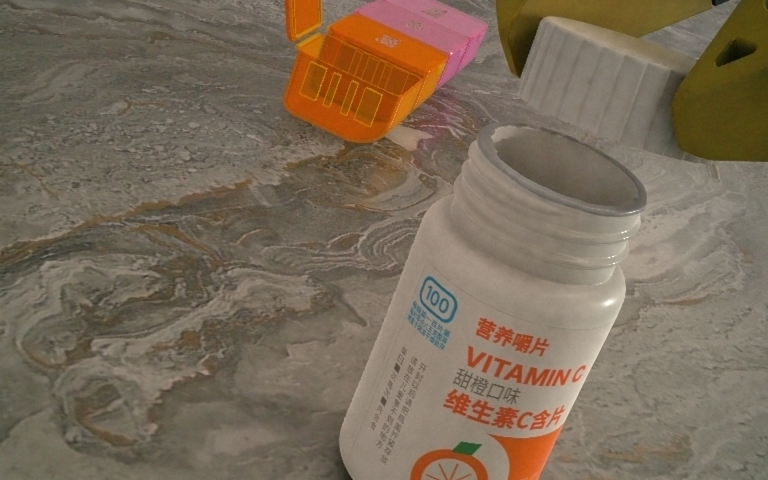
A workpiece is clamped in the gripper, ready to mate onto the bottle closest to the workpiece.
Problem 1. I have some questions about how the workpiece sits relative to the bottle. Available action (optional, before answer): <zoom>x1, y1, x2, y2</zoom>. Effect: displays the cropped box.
<zoom>358, 0, 768, 410</zoom>
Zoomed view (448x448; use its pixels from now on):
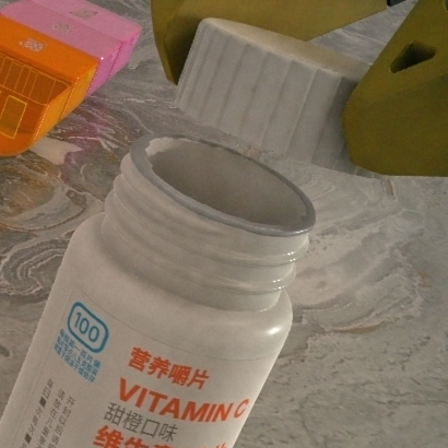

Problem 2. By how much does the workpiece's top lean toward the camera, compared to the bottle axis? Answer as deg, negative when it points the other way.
-10

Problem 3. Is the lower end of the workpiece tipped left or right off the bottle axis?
Right

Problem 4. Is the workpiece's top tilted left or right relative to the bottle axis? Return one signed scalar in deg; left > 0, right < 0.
+4

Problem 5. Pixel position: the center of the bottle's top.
[225, 179]

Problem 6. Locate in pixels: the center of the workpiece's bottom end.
[284, 136]

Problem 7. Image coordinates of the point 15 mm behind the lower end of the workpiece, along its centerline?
[314, 55]

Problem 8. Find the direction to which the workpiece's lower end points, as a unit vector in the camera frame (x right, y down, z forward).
[-0.30, 0.92, 0.27]

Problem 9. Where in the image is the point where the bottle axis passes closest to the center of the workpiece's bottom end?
[249, 124]

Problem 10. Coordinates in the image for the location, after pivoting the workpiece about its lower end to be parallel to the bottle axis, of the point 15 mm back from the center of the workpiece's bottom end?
[319, 59]

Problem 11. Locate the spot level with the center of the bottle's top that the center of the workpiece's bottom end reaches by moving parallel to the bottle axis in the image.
[260, 191]
